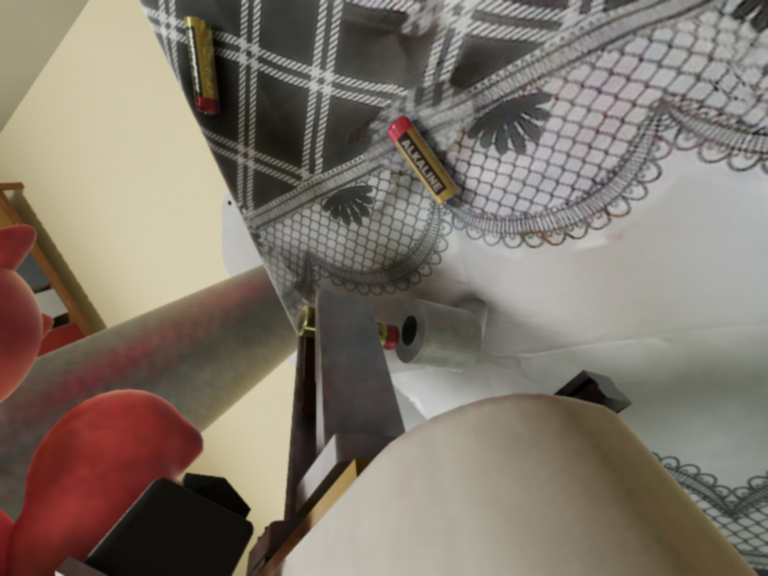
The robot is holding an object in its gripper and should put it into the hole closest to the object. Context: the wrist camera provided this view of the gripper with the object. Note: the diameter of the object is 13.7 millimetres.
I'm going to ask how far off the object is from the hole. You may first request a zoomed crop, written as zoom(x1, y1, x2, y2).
zoom(330, 290, 430, 390)
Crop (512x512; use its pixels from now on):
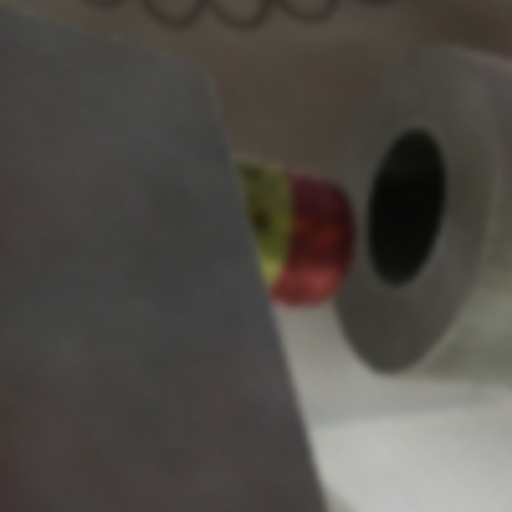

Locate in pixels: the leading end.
(335, 247)

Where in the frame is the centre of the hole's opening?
(404, 206)

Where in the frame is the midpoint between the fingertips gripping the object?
(24, 136)

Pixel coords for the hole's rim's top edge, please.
(417, 128)

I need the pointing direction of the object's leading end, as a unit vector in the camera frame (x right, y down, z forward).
[0.86, 0.24, 0.46]

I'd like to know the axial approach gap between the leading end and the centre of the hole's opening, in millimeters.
6.8 mm

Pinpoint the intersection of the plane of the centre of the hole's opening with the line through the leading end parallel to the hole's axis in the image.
(393, 257)

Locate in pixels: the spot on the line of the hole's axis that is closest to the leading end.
(346, 195)

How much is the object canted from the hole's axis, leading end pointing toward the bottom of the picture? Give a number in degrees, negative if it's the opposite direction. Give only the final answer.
1

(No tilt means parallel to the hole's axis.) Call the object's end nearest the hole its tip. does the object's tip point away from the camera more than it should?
yes

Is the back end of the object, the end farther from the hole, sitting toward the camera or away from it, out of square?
Toward the camera

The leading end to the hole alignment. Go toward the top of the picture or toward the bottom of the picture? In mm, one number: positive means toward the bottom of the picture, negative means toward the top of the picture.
-5.4

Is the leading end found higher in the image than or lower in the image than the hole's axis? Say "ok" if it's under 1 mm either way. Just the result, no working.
Lower

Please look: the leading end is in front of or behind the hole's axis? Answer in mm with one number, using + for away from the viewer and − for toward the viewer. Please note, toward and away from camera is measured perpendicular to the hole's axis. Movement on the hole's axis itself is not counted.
0.6

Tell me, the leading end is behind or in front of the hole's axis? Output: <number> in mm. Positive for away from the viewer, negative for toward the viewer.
0.6

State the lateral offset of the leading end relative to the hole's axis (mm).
5.4 mm
